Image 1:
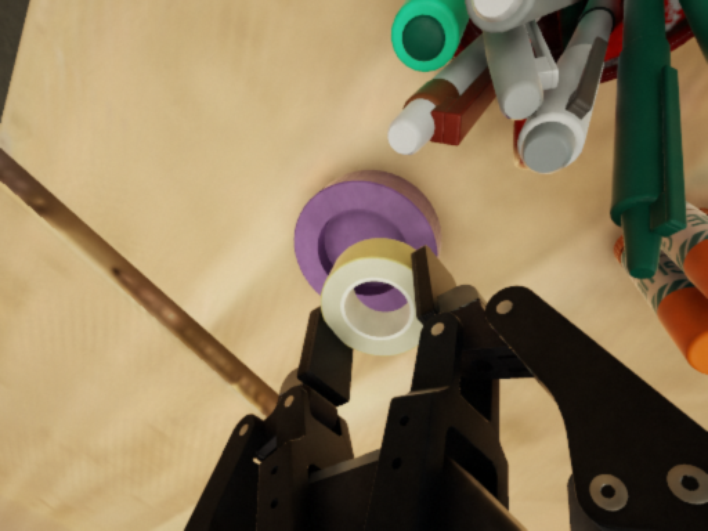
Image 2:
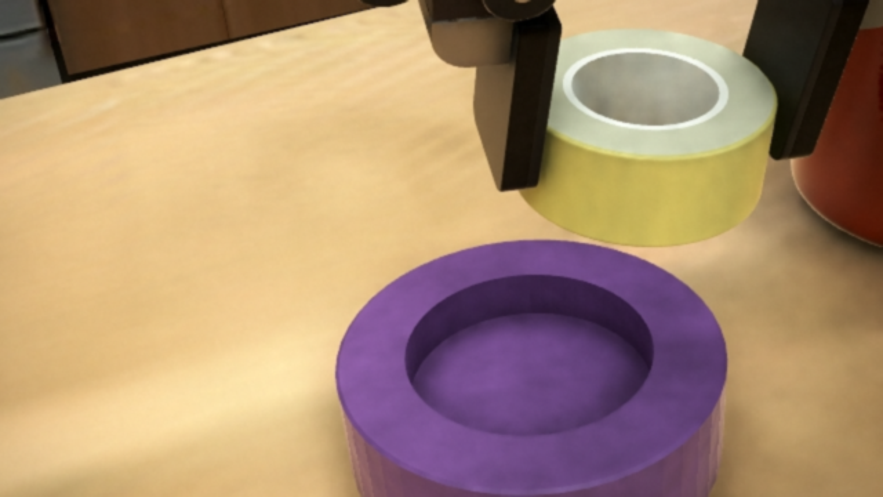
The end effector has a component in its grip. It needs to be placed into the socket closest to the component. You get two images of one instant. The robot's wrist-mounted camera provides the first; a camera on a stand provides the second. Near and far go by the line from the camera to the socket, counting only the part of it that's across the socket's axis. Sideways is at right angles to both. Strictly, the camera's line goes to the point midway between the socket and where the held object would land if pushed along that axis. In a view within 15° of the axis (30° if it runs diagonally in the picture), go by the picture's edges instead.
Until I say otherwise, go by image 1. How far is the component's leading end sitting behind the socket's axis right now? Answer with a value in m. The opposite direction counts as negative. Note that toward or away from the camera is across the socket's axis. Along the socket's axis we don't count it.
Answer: -0.0147
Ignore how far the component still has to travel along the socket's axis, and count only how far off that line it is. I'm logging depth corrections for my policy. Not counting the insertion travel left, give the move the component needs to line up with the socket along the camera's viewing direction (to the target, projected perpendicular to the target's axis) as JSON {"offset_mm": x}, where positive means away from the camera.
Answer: {"offset_mm": 14.7}
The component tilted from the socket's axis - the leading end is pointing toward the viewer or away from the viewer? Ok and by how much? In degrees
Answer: away, 2°
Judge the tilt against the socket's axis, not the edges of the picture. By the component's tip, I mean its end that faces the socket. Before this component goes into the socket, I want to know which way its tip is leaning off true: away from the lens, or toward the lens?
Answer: Away from the lens
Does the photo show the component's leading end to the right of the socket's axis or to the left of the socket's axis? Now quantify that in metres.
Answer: right, 0.0159 m
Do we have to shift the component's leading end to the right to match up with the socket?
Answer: no
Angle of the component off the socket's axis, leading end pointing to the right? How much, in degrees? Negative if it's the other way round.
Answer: -5
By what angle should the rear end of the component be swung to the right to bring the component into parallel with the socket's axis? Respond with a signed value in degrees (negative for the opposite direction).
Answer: -5
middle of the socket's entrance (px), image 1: (361, 254)
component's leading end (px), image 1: (382, 286)
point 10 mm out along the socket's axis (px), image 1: (356, 262)
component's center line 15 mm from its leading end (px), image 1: (377, 305)
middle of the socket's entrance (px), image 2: (528, 348)
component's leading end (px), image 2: (635, 174)
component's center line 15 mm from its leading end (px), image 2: (643, 102)
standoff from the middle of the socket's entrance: 0.0418 m
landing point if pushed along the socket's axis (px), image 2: (634, 350)
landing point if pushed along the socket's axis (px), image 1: (400, 247)
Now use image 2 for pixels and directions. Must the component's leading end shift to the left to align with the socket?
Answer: yes
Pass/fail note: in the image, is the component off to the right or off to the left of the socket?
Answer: Off to the right
